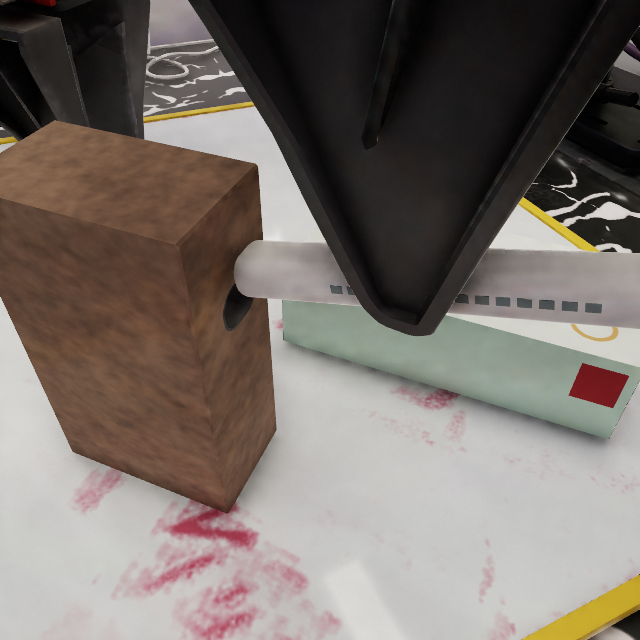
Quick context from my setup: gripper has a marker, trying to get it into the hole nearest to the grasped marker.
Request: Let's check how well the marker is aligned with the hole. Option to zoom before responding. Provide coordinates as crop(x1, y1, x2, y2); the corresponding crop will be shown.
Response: crop(160, 180, 410, 430)
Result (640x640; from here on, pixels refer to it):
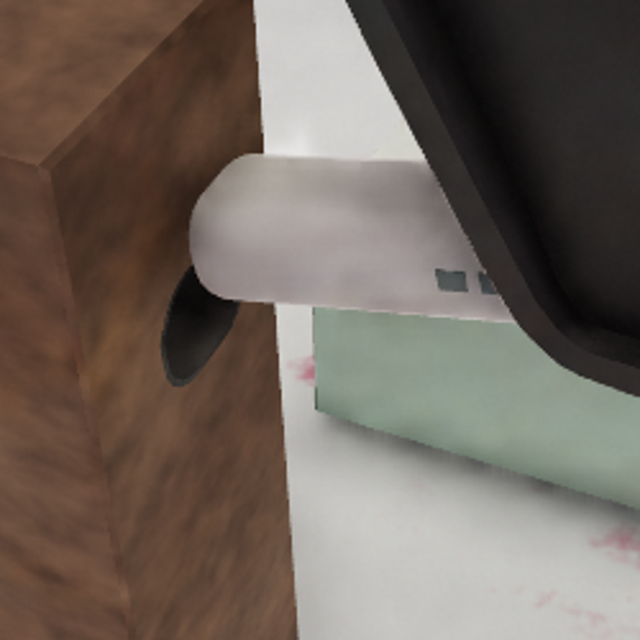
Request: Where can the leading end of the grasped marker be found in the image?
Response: (225, 225)
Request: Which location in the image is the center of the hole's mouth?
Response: (205, 307)
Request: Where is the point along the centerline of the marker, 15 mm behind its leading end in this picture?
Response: (382, 234)
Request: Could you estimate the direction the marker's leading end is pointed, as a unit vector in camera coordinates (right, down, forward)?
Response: [-0.90, -0.09, 0.43]
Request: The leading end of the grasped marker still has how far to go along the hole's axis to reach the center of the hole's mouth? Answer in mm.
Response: 2 mm
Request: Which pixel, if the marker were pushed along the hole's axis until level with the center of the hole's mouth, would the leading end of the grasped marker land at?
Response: (199, 218)
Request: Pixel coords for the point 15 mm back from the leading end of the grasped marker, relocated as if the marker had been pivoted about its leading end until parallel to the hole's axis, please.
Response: (388, 269)
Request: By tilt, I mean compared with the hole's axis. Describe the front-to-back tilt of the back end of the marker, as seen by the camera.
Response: Leaning toward the camera
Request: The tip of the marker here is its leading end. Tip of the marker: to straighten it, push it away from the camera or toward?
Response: Toward
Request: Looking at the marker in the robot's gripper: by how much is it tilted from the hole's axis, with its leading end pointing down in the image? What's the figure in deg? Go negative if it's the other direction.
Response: 10
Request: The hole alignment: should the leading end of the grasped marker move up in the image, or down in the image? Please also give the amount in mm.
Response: down, 7 mm
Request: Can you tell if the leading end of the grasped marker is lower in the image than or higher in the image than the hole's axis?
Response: higher
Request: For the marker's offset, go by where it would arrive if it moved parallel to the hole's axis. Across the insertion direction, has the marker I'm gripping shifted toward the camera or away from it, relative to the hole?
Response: It has shifted toward the camera.
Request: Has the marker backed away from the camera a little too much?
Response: No
